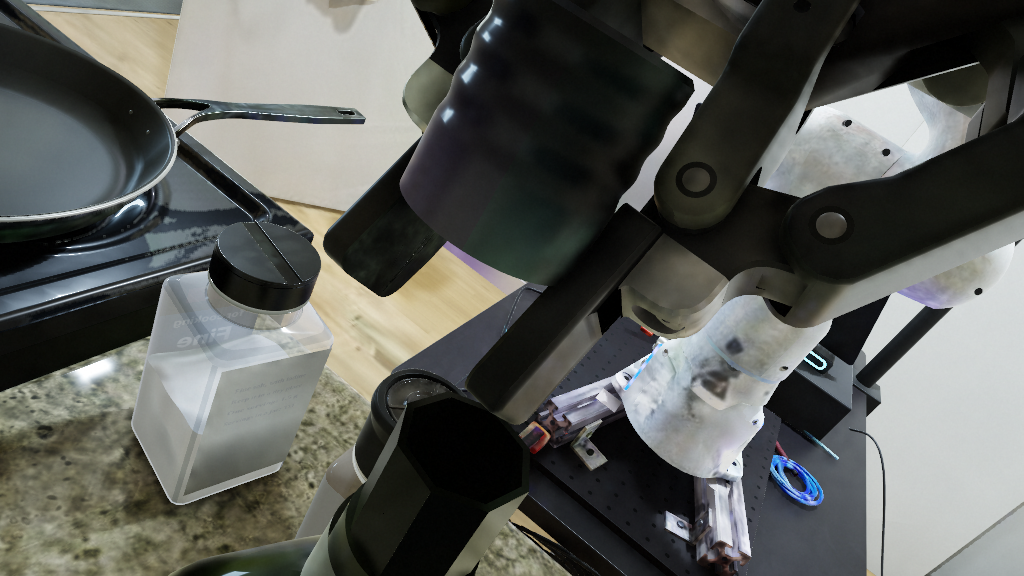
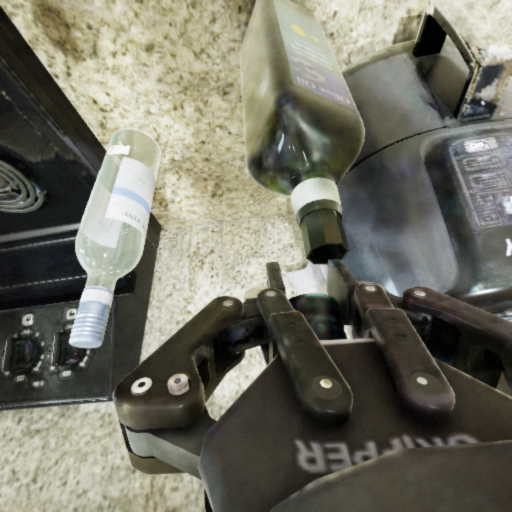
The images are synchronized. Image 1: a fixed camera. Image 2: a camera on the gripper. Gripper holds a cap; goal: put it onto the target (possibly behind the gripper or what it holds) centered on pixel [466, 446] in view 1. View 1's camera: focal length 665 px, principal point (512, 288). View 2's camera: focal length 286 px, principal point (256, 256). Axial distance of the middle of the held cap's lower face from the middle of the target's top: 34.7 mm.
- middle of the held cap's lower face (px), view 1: (488, 226)
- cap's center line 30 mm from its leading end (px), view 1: (590, 52)
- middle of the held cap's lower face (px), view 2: (309, 308)
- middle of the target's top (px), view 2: (327, 254)
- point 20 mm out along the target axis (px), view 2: (334, 283)
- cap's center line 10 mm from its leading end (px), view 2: (312, 325)
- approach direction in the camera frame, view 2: [-0.06, -0.84, 0.54]
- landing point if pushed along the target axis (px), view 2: (300, 254)
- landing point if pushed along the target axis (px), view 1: (410, 378)
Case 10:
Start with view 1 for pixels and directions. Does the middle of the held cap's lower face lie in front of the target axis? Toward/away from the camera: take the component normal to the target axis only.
no
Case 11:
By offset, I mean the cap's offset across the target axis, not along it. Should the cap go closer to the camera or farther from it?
Closer
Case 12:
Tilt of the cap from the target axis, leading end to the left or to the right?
left
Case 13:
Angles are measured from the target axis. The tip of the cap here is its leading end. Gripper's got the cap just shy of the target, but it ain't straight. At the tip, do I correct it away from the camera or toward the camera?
Away
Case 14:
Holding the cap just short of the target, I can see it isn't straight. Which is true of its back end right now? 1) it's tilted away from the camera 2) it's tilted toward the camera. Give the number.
1
